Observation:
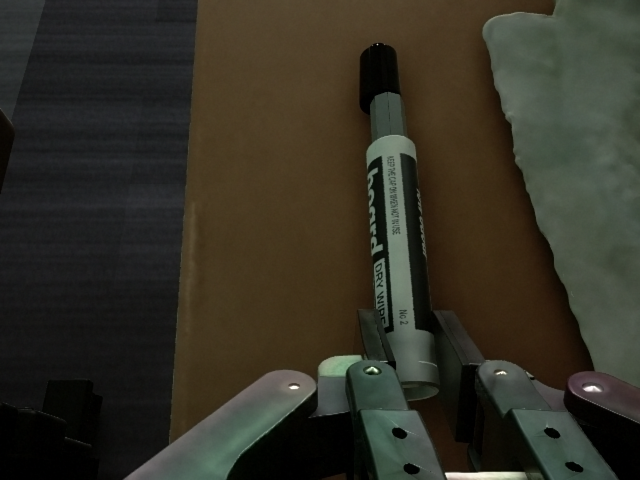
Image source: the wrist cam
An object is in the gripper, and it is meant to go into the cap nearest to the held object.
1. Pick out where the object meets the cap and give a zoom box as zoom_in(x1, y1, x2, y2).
zoom_in(280, 20, 460, 200)
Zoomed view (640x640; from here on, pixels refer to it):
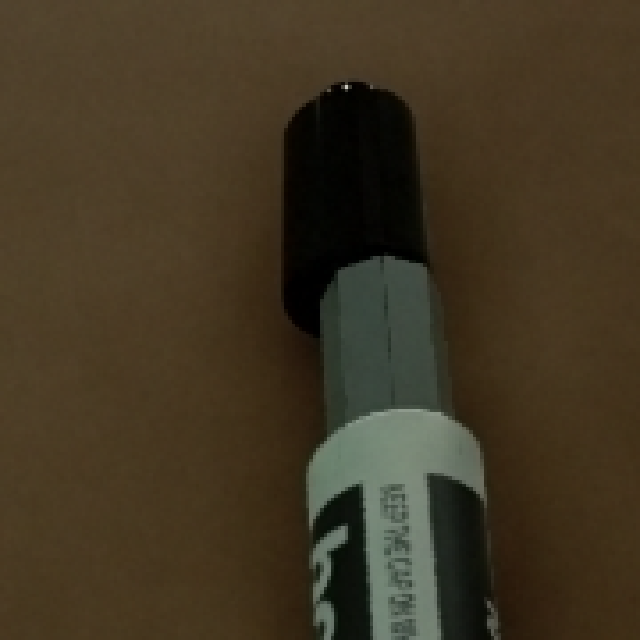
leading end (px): [380, 299]
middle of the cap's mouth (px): [357, 294]
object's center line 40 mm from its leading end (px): [402, 582]
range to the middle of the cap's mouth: 23.4 cm
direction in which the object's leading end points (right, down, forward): [0.01, -0.85, 0.53]
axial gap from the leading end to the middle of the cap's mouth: 4 mm
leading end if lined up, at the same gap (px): [359, 322]
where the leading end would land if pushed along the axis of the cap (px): [378, 270]
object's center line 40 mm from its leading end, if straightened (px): [398, 602]
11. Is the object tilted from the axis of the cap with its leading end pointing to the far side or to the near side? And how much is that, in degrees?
far side, 5 degrees
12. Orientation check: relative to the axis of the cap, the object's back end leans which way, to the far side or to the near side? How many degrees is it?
near side, 5 degrees
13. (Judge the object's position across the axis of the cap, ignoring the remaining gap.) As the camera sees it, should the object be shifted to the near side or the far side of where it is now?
the far side
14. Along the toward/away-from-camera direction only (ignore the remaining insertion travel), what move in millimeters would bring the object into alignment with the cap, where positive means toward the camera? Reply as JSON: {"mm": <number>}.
{"mm": -4}
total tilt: 5 degrees
